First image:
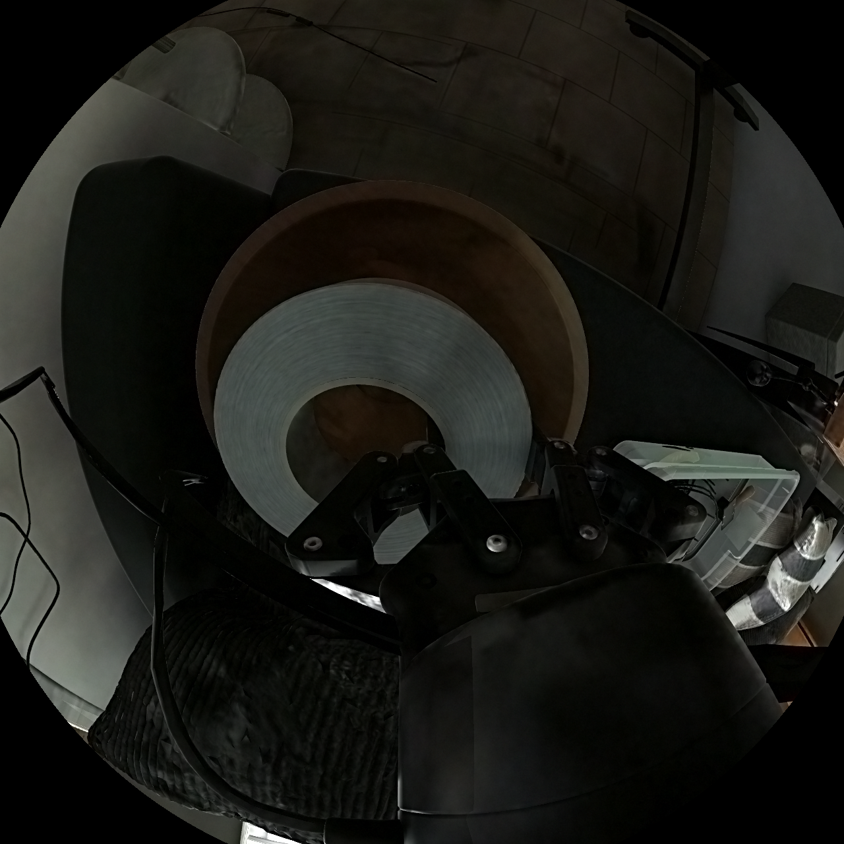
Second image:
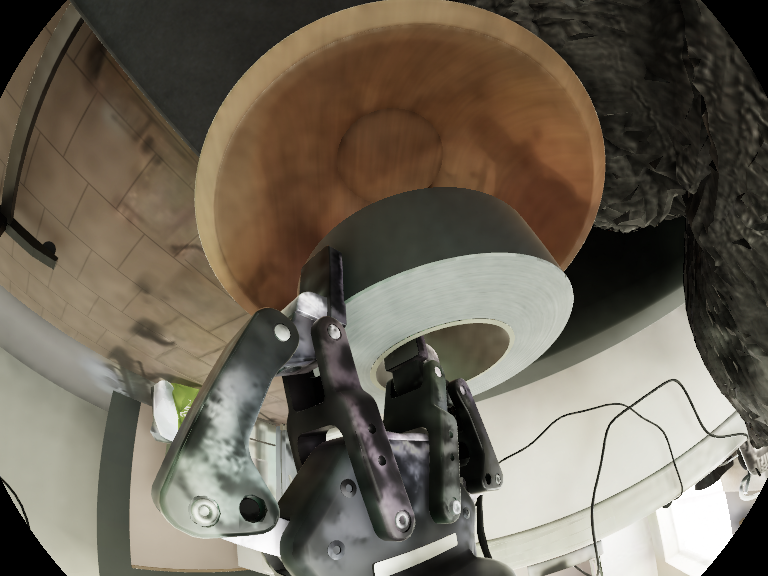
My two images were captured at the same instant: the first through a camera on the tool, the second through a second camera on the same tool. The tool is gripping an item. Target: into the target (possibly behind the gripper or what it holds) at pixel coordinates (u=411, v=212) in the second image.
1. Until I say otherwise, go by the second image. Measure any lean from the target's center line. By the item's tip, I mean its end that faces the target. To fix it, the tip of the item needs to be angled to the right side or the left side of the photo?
It needs to be angled to the right side.
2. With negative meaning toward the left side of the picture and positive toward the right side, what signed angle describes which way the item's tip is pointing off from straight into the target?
-1.6°
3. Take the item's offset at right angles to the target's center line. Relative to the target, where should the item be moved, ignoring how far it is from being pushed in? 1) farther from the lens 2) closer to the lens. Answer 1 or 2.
2
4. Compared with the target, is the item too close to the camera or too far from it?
Too far
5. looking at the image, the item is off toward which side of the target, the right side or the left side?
the left side
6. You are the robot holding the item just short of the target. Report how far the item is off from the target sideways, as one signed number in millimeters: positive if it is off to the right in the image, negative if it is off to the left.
-11 mm
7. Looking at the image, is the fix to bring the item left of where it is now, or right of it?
The fix is to bring it right.
